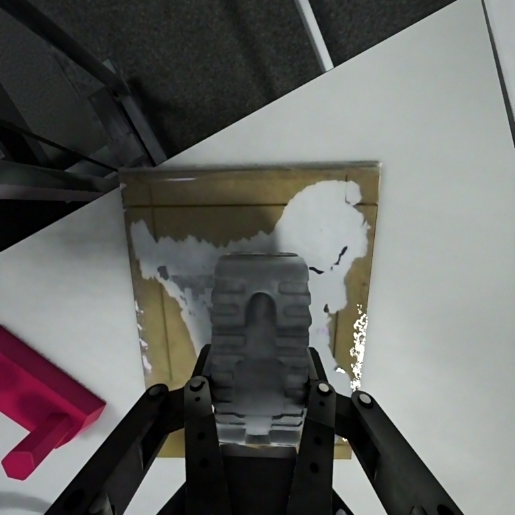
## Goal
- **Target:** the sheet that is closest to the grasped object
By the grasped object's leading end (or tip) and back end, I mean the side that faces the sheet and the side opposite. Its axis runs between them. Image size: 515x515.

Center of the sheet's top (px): [249, 334]
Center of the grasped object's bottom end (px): [261, 334]
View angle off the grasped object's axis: 35°
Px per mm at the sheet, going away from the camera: 1.0
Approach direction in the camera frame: [0.02, -0.20, 0.98]
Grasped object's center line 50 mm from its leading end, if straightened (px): [260, 382]
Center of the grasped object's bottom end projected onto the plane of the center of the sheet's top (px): [261, 322]
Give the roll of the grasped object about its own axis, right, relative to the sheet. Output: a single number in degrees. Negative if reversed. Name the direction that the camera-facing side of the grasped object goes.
1
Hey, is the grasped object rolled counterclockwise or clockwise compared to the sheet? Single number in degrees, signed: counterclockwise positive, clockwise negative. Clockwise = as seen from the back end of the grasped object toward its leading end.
-1
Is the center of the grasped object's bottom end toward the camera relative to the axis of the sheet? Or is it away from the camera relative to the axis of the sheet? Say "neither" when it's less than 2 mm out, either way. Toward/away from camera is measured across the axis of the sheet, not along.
Toward
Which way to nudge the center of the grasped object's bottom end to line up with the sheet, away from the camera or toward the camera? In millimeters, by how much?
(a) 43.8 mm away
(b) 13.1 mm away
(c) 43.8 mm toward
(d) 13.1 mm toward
b
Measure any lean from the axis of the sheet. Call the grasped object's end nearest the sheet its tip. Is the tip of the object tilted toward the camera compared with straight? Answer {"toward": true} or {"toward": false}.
{"toward": true}
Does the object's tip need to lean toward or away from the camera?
It needs to lean away from the camera.
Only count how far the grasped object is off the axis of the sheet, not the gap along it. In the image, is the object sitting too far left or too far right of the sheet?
Right
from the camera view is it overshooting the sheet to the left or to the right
to the right
